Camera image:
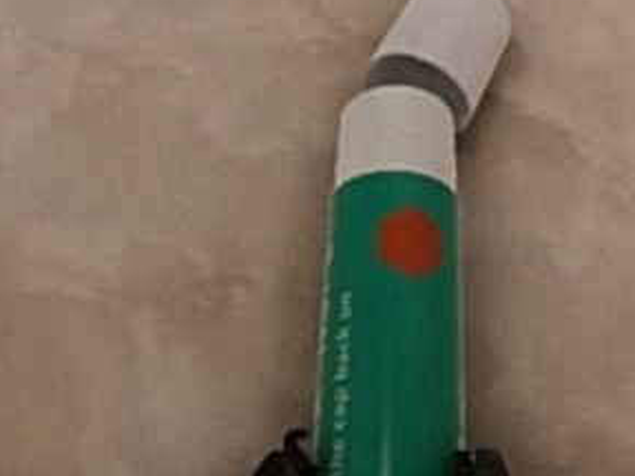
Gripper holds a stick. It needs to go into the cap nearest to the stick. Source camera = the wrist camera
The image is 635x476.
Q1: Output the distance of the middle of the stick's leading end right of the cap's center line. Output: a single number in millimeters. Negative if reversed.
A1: -0.8
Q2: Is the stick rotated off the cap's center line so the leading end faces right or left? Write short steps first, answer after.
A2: Leading end at (397, 120)
50 mm back along its center line: (389, 428)
If it were straight, that would be at (241, 390)
The difference has a component of 146.0 px right
At about 7.79 px/mm, that's 146.0 / 7.79 = 18.7 mm
Its rear end leans asin(18.7 / 50) = 22° that way, so its leading end points left
Answer: Left
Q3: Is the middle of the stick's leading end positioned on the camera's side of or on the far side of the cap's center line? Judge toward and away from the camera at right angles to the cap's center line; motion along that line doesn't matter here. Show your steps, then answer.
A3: Leading end at (397, 120), cap at (416, 96)
Gap along the axis ≈ 7.5 mm
Pushed straight in, it lands at (415, 88)
Its miss has a component of 6.2 px towards the camera
Scale that way ≈ 3.69 px/mm
Offset = 6.2 / 3.69 = 1.7 mm
Answer: Camera's side
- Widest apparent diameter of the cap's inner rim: 110 px
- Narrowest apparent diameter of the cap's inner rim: 67 px
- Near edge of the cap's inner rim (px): (434, 65)
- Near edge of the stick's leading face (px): (414, 86)
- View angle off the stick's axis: 52°
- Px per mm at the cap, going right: 6.0
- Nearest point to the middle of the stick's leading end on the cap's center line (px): (398, 128)
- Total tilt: 23°
